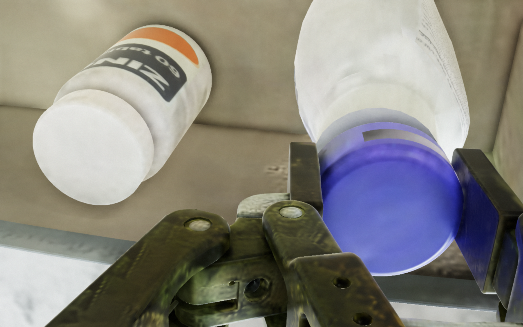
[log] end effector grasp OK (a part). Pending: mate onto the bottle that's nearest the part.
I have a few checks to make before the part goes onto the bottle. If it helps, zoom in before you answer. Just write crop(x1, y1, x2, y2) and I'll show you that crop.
crop(283, 50, 523, 290)
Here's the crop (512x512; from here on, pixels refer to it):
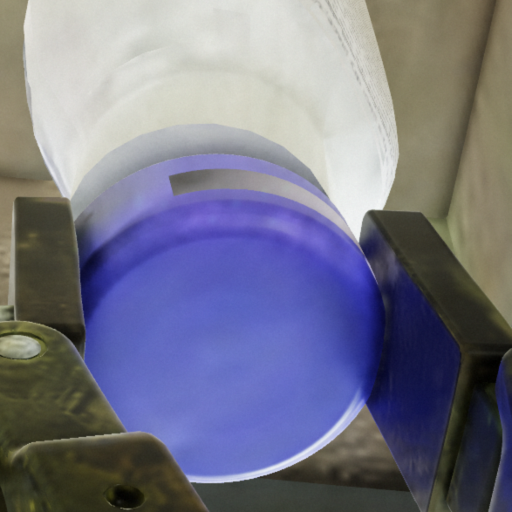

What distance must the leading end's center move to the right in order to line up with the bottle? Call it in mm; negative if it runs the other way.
-0.8

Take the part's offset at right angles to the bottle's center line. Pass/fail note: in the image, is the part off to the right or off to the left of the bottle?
Off to the right

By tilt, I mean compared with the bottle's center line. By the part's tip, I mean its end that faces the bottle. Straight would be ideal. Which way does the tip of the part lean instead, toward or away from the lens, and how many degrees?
Away from the lens, 2°

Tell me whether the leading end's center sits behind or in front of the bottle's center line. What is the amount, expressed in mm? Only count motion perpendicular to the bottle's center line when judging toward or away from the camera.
behind, 3.0 mm

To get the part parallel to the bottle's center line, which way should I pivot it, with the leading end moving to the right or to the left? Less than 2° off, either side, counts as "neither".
right

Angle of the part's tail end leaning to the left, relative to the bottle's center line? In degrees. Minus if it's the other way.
-9

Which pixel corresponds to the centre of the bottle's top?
x=198, y=247

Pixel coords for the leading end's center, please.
x=202, y=289

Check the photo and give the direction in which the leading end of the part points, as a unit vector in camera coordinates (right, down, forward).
[0.04, -0.45, 0.89]

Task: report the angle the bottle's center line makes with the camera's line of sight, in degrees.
29°

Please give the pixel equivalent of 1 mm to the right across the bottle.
7.6

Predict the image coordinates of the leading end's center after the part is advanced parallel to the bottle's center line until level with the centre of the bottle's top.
x=203, y=267

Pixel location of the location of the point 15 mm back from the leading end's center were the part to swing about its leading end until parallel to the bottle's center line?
x=199, y=352

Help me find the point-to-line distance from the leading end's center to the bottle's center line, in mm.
3.1 mm
